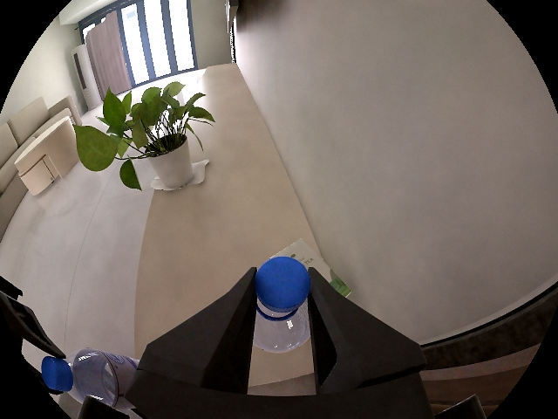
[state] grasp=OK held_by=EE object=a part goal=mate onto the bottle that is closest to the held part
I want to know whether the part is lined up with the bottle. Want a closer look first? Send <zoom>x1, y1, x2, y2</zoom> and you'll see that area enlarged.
<zoom>240, 240, 350, 350</zoom>
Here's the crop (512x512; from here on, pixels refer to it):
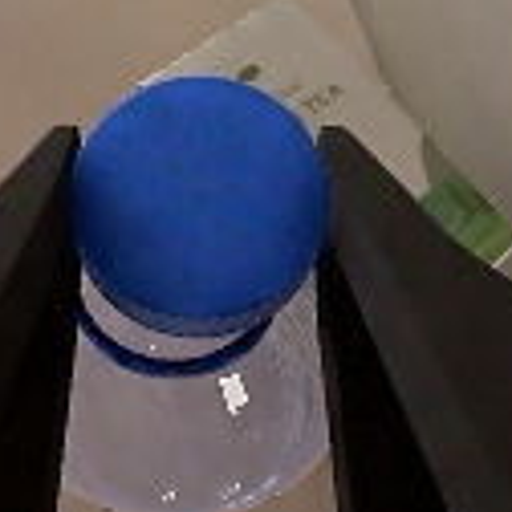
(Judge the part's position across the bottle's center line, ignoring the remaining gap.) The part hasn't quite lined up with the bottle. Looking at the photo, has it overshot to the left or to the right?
It has overshot to the right.
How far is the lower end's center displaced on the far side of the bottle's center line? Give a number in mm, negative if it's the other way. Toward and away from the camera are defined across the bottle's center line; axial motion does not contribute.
1.8
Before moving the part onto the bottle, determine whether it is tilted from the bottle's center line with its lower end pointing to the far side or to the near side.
far side
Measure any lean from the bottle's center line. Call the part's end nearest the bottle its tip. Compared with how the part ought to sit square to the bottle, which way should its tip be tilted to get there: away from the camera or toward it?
Toward it
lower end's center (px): [198, 219]
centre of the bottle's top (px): [173, 243]
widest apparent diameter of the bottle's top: 208 px
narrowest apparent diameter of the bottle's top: 190 px
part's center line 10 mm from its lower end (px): [199, 197]
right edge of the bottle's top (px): [278, 242]
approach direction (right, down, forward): [0.00, 0.66, 0.75]
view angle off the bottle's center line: 18°
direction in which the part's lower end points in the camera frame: [0.00, 0.59, 0.80]
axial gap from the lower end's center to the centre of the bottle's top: 4.1 mm
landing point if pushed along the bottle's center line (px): [197, 230]
